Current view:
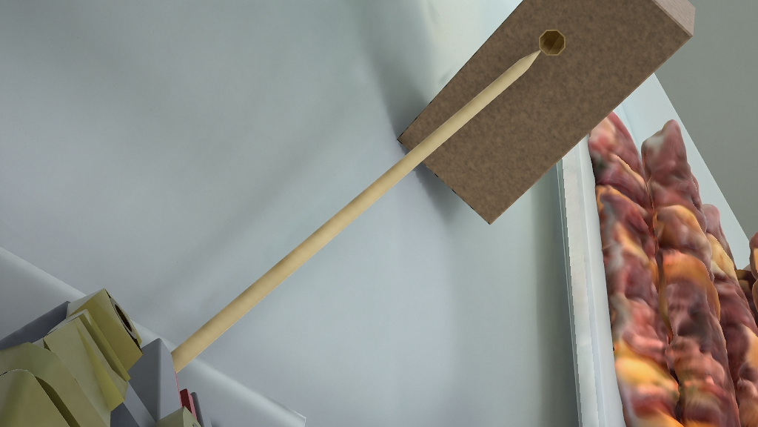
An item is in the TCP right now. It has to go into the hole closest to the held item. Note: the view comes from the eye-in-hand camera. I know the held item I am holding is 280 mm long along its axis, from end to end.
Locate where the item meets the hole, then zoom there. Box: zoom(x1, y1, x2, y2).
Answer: zoom(490, 10, 590, 110)
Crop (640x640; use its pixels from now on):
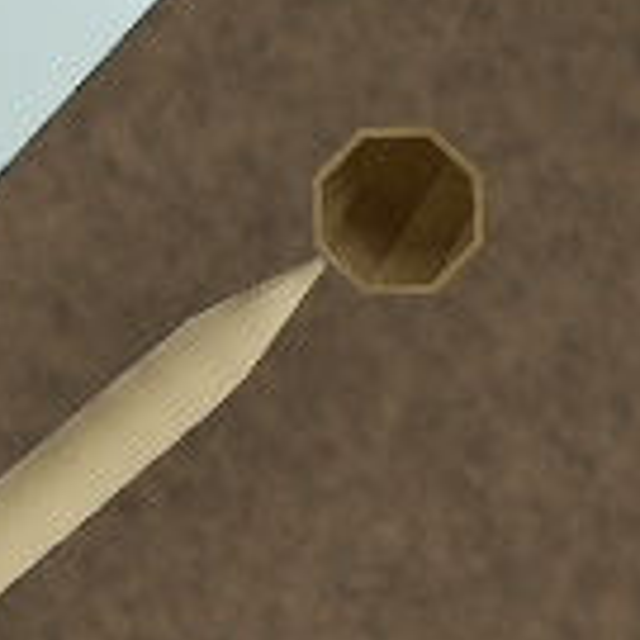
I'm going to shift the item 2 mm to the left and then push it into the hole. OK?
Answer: Not yet. That move goes the wrong way. Tilt the item's back end 17° to the right and 11° toward the top of the picture, pivoting on its leading end. Shift the item 2 mm to the right. Then slide it straight in.
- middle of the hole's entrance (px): [397, 211]
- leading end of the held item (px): [319, 262]
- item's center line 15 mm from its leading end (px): [180, 381]
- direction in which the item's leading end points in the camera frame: [0.58, -0.51, 0.63]
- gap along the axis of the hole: 15 mm
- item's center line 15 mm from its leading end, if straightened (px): [269, 337]
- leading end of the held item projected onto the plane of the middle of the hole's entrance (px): [366, 194]
